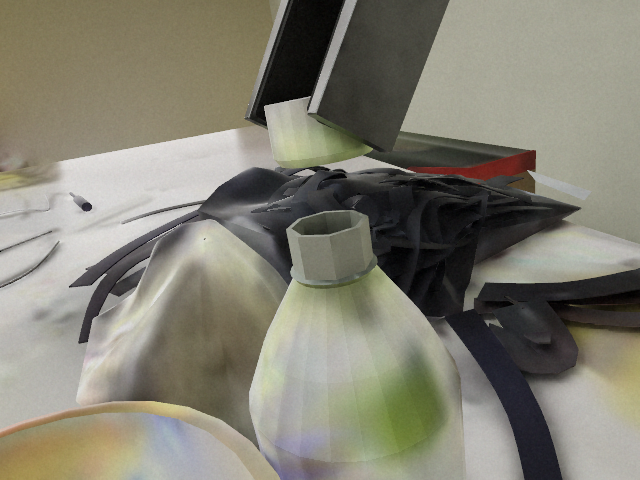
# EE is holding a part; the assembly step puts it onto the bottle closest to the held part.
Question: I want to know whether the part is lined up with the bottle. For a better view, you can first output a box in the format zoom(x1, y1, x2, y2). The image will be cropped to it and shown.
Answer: zoom(220, 90, 400, 270)
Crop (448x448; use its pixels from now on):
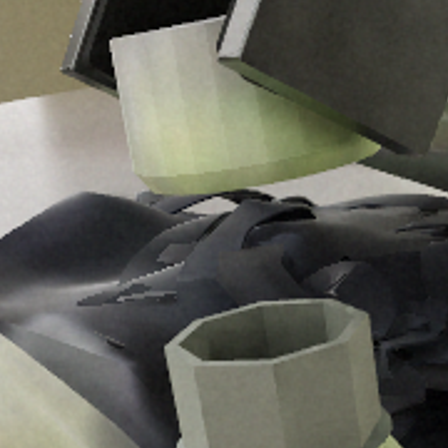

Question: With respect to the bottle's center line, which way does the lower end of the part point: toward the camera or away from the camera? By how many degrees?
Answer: 2° toward

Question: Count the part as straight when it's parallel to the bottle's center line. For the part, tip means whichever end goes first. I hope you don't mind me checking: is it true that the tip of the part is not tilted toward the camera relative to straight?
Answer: No

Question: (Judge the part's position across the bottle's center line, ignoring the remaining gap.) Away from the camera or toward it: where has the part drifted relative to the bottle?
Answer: Away from it

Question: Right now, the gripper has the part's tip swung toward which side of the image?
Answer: Right

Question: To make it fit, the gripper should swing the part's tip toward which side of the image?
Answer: Left

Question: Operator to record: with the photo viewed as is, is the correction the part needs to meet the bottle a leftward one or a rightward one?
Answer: Leftward

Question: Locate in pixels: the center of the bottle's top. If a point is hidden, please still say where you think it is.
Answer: [266, 329]

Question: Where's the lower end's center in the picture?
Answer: [265, 166]

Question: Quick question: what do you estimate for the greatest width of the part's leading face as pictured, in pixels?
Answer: 250

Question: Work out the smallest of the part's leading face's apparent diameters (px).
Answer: 36

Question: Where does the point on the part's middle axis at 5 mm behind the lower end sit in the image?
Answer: [256, 121]

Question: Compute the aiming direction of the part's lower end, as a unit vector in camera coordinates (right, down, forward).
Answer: [0.18, 0.93, 0.32]

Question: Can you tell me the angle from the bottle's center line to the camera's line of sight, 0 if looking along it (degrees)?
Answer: 72

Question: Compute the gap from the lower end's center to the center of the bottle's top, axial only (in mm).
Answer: 17.8

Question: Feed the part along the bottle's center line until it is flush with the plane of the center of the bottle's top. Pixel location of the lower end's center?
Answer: [287, 316]
